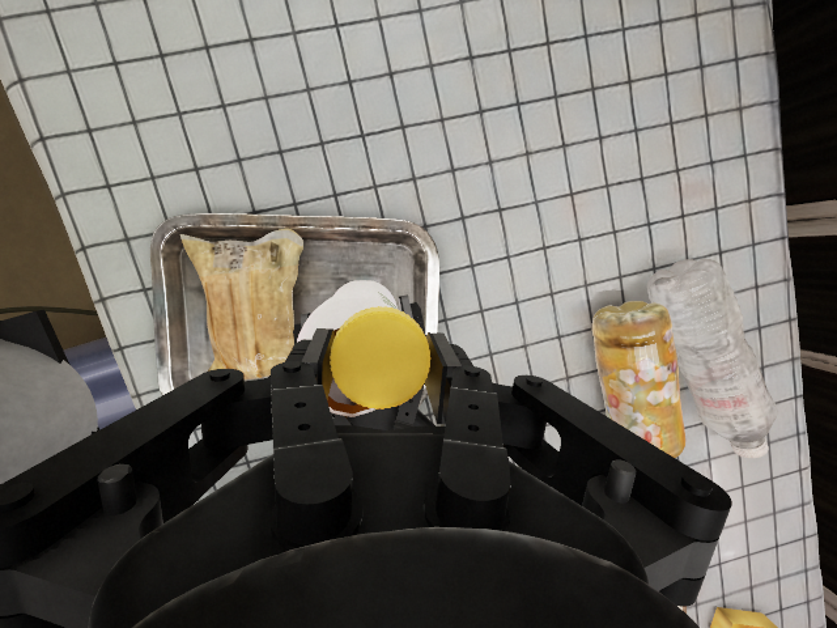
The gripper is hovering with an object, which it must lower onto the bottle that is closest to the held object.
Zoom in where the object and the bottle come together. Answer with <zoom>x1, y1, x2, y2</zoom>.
<zoom>300, 210, 510, 420</zoom>
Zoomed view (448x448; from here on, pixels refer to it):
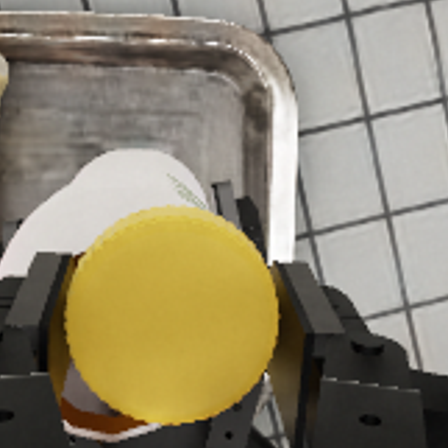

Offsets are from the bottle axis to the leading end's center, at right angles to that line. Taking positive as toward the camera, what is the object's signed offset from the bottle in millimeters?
+13 mm

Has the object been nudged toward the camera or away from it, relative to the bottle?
Toward it

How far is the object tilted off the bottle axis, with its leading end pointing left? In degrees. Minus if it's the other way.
0

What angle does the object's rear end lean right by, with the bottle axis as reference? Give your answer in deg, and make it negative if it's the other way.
0

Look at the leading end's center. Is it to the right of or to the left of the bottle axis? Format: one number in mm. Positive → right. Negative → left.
11

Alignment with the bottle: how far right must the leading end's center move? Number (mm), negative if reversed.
-11
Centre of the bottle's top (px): [110, 360]
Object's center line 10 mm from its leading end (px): [173, 319]
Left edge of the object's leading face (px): [68, 299]
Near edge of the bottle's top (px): [116, 277]
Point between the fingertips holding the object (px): [171, 314]
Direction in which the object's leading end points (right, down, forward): [-0.12, -0.14, 0.98]
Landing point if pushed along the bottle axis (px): [171, 300]
